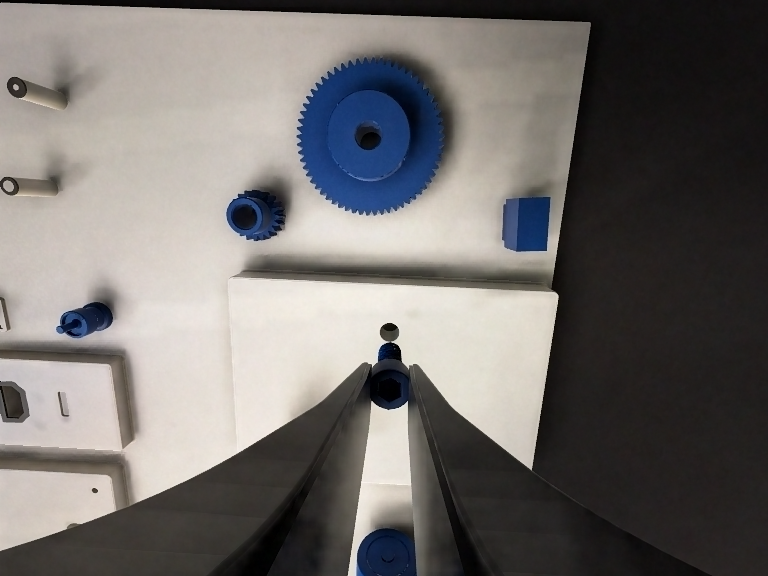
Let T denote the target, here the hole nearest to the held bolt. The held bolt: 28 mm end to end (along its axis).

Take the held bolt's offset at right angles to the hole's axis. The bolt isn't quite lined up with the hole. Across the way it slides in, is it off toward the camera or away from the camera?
toward
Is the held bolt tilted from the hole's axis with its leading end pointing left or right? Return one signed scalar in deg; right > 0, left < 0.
-1
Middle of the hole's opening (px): (389, 332)
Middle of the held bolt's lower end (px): (389, 352)
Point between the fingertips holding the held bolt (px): (388, 372)
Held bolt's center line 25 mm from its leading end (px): (389, 384)
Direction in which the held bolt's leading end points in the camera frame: [0.02, -0.21, 0.98]
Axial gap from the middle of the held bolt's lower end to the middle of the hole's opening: 33.9 mm
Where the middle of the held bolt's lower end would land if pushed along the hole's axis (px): (390, 323)
